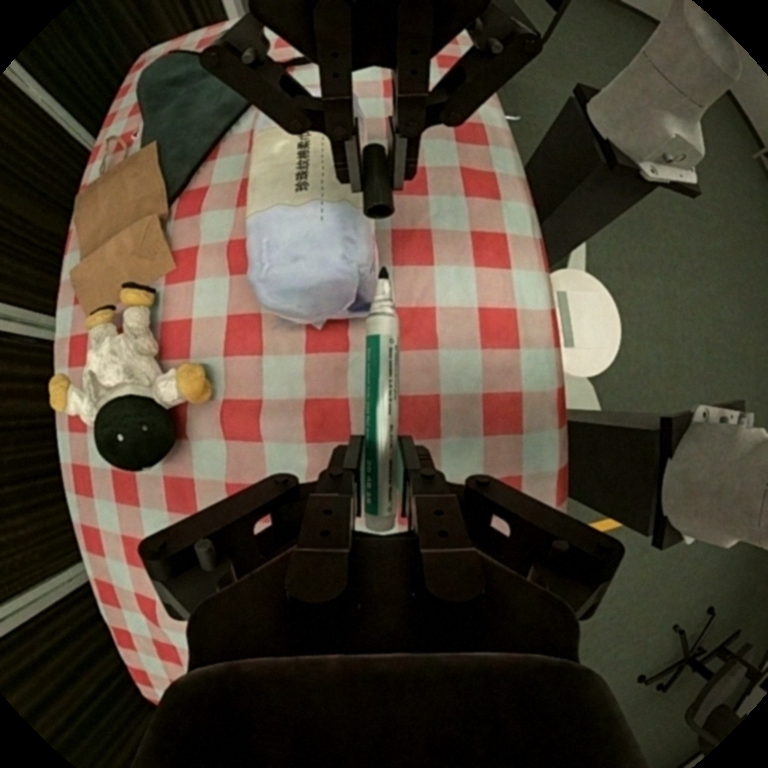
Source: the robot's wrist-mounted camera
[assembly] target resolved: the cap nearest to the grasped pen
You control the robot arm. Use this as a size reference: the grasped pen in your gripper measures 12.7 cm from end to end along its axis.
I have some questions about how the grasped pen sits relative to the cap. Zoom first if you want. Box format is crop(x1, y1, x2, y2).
crop(300, 150, 480, 330)
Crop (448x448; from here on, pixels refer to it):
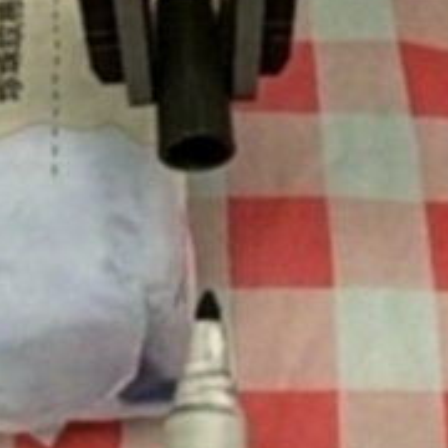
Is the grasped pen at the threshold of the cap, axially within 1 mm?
No
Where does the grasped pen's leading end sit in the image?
(208, 290)
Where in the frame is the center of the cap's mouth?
(196, 153)
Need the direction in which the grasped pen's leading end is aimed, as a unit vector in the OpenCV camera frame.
[0.01, -1.00, 0.03]
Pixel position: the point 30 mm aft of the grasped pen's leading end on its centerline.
(206, 437)
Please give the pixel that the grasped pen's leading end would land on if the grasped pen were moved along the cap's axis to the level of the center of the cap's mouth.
(197, 160)
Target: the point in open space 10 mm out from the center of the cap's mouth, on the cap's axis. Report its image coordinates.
(200, 194)
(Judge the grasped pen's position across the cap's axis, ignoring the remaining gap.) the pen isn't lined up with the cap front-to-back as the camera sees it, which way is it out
back, away from the camera
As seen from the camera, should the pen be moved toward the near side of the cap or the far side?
near
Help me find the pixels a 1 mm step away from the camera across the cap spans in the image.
2.4
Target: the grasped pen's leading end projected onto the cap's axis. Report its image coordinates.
(208, 285)
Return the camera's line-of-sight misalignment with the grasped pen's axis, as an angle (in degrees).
68.2°
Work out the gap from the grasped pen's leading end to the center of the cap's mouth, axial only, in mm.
30.3 mm
